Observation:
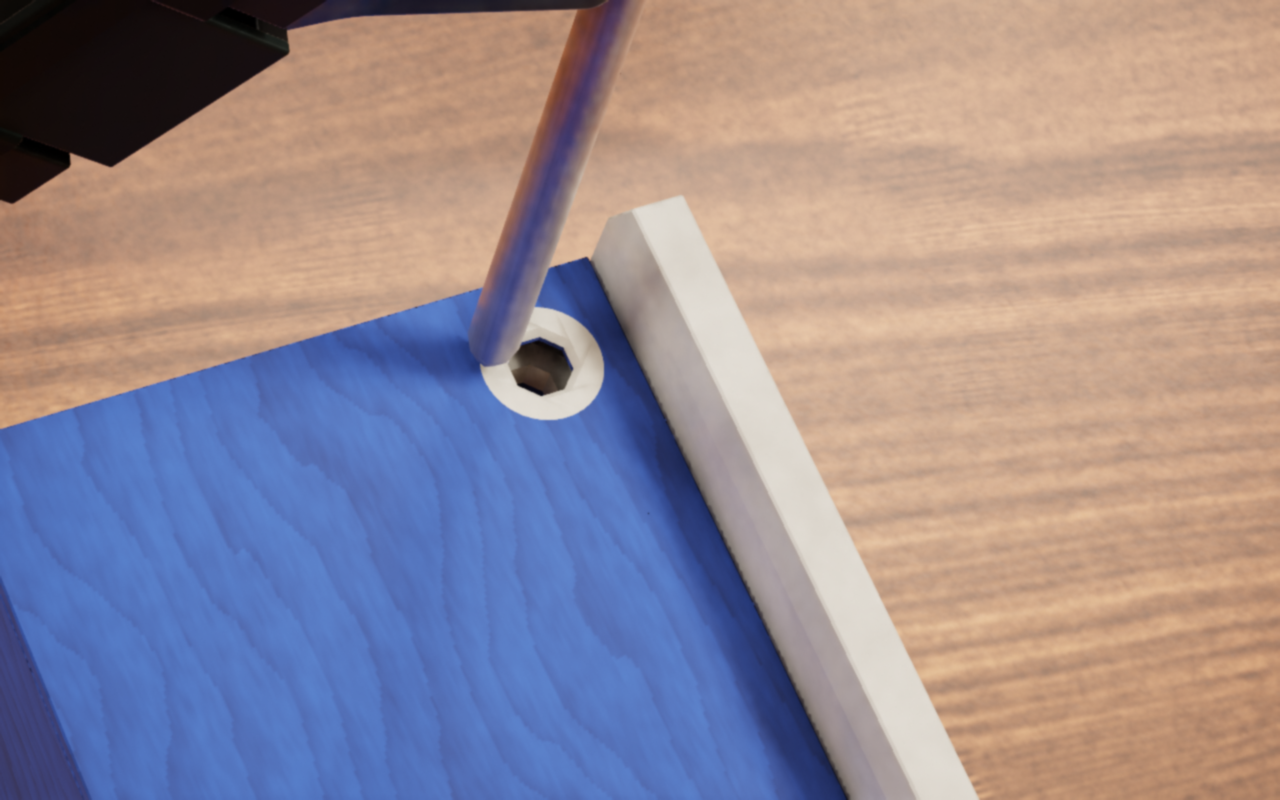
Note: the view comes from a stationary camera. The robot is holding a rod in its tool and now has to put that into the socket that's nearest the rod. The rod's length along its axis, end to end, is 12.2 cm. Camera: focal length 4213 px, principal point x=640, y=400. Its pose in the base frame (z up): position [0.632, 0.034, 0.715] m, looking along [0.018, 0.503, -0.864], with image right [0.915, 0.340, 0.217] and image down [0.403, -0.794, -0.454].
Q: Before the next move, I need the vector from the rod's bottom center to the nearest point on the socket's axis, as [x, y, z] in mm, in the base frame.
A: [7.3, 3.5, 0.0]
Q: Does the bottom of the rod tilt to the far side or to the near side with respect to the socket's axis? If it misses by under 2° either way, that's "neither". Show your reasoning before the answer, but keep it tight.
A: If it were straight, the rod would be seen about 30° from end-on
It's seen about 29° from end-on
Its tail end leans 30 - 29 = 1° to the near side, so its bottom points to the far side
So: neither
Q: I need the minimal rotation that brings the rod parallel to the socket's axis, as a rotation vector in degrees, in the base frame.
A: [-1, 1, 0]
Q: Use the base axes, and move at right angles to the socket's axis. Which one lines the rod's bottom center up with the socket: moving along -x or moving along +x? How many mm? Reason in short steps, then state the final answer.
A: Move right ≈ 7.4 mm, along [1.00, 0.03, 0.00]
Move to the far side ≈ 3.3 mm, along [-0.03, 1.00, 0.00]
x: 7.4 × 1.0 + 3.3 × -0.03 = 7.3 mm
So: +x, 7.3 mm
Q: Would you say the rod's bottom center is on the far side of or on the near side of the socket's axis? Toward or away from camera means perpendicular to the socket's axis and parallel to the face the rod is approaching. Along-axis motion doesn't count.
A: Near side
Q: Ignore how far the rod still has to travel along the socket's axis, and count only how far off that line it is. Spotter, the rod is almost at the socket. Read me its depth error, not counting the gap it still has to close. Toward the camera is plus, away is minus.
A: +3.3 mm
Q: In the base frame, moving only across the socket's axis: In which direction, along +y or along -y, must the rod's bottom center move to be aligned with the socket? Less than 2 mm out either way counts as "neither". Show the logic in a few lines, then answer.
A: Move right ≈ 7.4 mm, along [1.00, 0.03, 0.00]
Move to the far side ≈ 3.3 mm, along [-0.03, 1.00, 0.00]
y: 7.4 × 0.03 + 3.3 × 1.0 = 3.5 mm
So: +y
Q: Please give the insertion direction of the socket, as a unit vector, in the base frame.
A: [0.00, 0.00, -1.00]
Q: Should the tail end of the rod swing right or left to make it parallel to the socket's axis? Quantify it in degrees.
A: Right, 1°
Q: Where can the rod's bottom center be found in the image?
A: x=487, y=357
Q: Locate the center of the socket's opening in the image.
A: x=542, y=363
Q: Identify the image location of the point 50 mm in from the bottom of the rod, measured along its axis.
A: x=550, y=180
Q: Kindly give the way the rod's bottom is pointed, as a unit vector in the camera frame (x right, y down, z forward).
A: [-0.20, 0.45, 0.87]
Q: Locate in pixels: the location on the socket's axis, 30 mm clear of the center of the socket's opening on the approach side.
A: x=585, y=260
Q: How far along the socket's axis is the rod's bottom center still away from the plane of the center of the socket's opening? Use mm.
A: 1.4 mm
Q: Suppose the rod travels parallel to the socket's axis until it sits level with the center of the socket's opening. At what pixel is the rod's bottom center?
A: x=485, y=361
